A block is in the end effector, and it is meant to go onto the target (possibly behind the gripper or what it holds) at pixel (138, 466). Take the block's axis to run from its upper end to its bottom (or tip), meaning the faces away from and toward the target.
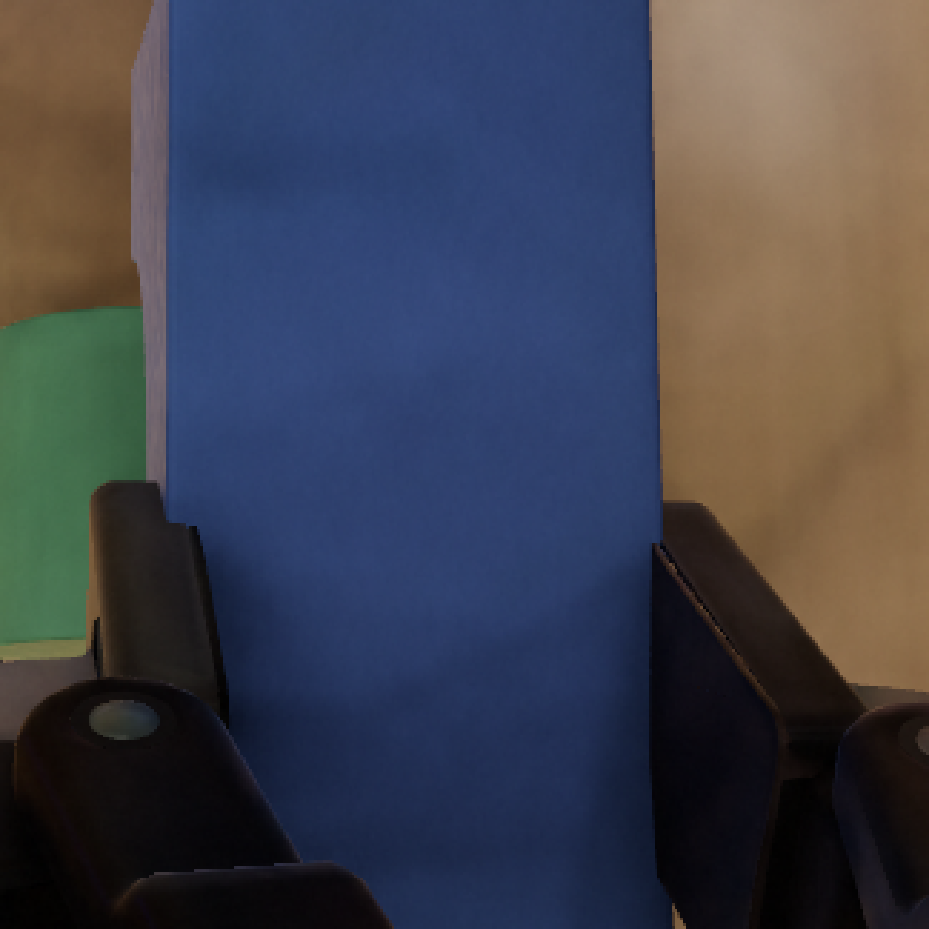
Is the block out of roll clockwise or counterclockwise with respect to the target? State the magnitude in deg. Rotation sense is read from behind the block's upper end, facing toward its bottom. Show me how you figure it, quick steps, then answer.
Across its bottom, its midline runs from [326, 69] to [333, 890]
Matched to the target, that would run from [329, 69] to [330, 890]
So it's rolled about 0°
Answer: 0°
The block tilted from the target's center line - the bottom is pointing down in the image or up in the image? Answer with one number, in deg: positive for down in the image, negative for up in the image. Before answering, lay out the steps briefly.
Bottom at [330, 471]
30 mm back along its center line: [396, 452]
If it were straight, that would be at [371, 382]
The difference has a component of 68.7 px down in the image
At about 12.53 px/mm, that's 68.7 / 12.53 = 5.5 mm
Its upper end leans asin(5.5 / 30) = 11° that way, so its bottom points up in the image
Answer: -11
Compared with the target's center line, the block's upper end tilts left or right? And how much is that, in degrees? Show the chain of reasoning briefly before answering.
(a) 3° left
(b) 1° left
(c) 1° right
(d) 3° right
Bottom at [330, 471]
30 mm back along its center line: [396, 452]
If it were straight, that would be at [371, 382]
The difference has a component of 22.1 px right
At about 12.99 px/mm, that's 22.1 / 12.99 = 1.7 mm
Its upper end leans asin(1.7 / 30) = 3° that way, so its bottom points left
Answer: d
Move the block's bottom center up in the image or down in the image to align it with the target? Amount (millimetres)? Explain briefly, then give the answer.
Bottom at [330, 471], target at [138, 466]
Gap along the axis ≈ 25.3 mm
Pushed straight on, it lands at [303, 528]
Its miss has a component of 63.0 px down in the image
Scale that way ≈ 9.51 px/mm
Offset = 63.0 / 9.51 = 6.6 mm
Answer: 6.6 mm up
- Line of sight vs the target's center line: 13°
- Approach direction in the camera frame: [0.03, 0.29, 0.96]
